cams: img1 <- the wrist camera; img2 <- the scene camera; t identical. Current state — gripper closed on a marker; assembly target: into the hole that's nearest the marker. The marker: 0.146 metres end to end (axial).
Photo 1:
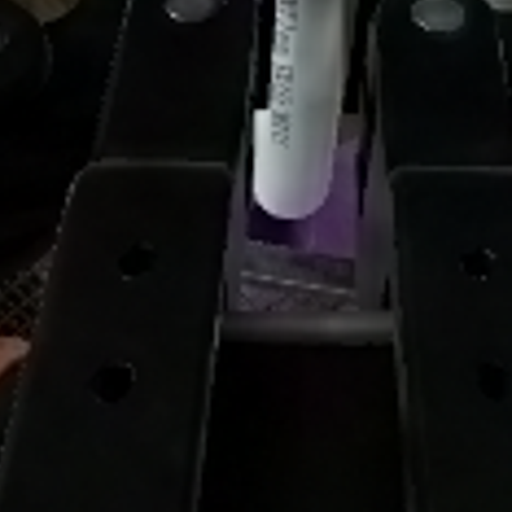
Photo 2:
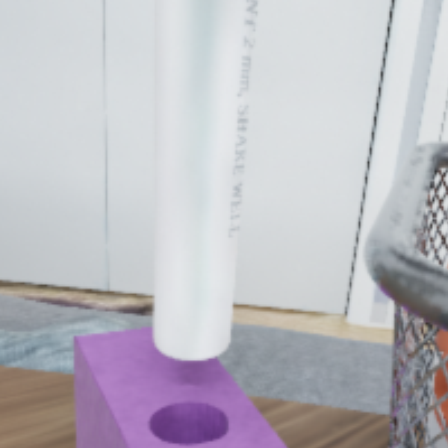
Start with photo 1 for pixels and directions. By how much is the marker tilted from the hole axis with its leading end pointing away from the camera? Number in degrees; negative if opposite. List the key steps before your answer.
If it were straight, the marker would be seen about 32° from end-on
It's seen about 32° from end-on
Its upper end leans 32 - 32 = 0°
Answer: 0

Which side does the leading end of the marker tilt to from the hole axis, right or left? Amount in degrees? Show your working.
Leading end at (291,188)
30 mm back along its center line: (299,90)
If it were straight, that would be at (309,90)
The difference has a component of 10.0 px left
At about 6.09 px/mm, that's 10.0 / 6.09 = 1.6 mm
Its upper end leans asin(1.6 / 30) = 3° that way, so its leading end points right
Answer: Right, 3 degrees

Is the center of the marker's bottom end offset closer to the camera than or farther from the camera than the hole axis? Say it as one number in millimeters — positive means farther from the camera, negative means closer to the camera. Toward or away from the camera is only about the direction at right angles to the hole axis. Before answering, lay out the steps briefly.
Photo 1: leading end at (291,188), hole at (274,236)
Photo 2: leading end at (192,343), hole at (190,422)
Let g be the gap along the axis, d the offset away from photo 1's camera, and s the offset to the right in photo 1
s ≈ 1.5 mm
In photo 1 it looks 8.8 mm out along the axis: 0.5 g + 0.87 d - 0.01 s = 8.8
In photo 2 it looks 14.7 mm out along the axis: 0.83 g + 0.16 d + 0.53 s = 14.7
Solving: g = 16.6 mm, d = 0.6 mm
Answer: 0.6
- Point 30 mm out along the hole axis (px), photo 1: (290,149)
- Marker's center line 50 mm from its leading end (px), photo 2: (202,70)
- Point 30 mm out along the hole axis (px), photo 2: (196,281)
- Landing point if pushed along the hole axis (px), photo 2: (188,418)
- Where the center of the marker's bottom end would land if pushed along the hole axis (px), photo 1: (283,234)

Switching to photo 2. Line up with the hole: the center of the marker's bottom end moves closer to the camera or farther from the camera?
Closer

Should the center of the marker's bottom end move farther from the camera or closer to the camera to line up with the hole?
Closer
